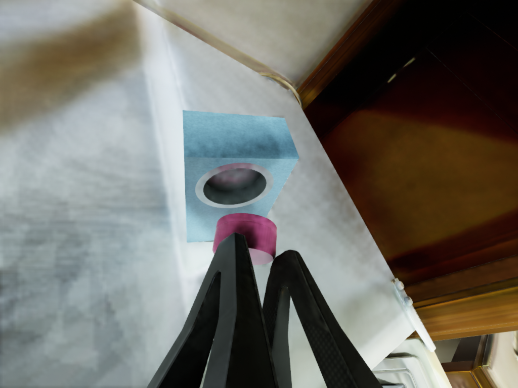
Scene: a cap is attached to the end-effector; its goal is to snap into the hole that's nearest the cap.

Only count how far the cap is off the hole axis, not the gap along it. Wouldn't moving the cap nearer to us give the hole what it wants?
Yes

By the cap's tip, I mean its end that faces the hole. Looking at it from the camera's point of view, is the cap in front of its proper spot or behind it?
behind

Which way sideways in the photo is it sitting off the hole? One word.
right

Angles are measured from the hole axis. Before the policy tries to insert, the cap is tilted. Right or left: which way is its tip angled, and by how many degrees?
Right, 15 degrees

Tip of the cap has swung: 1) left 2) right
2
